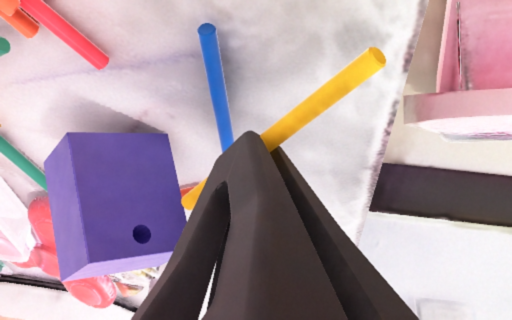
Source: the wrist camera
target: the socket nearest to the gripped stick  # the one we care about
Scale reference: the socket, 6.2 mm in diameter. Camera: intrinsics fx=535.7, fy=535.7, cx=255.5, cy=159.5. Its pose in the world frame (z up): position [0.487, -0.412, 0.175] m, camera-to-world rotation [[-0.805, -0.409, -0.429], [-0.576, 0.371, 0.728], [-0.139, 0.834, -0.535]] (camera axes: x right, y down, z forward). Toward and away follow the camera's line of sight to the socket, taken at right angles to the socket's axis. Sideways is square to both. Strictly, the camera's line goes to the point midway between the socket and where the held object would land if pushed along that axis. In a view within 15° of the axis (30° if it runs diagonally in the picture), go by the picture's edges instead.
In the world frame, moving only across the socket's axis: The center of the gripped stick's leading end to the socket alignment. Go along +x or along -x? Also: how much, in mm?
4.5 mm +x
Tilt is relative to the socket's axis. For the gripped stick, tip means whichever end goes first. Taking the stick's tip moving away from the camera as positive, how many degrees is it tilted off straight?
-3.8°
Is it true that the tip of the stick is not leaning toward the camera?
No
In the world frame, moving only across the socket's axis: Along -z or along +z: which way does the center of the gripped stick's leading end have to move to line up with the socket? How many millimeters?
6.1 mm +z
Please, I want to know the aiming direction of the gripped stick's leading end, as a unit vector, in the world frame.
[0.00, 1.00, 0.08]
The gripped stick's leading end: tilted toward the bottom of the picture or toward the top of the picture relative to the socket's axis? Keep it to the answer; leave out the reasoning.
Down
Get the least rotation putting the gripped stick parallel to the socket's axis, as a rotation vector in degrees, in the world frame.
[-5, 0, 0]
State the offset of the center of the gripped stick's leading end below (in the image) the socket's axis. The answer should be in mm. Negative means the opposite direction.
-0.3
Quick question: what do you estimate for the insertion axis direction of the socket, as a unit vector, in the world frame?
[0.00, 1.00, 0.00]
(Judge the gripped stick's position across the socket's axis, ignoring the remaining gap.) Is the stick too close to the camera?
No.
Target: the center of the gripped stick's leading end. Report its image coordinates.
(187, 203)
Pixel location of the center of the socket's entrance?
(141, 234)
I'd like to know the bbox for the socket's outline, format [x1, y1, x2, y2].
[132, 224, 150, 243]
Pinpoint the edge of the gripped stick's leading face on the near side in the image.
(182, 206)
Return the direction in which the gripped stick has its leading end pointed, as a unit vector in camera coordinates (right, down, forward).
[-0.59, 0.44, 0.68]
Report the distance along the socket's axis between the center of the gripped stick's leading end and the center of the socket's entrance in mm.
18.6 mm
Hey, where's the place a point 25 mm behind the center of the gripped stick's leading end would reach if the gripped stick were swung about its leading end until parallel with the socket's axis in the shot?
(234, 172)
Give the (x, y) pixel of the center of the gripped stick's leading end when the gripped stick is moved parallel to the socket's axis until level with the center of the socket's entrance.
(159, 221)
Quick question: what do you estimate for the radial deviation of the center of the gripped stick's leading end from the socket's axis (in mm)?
7.5
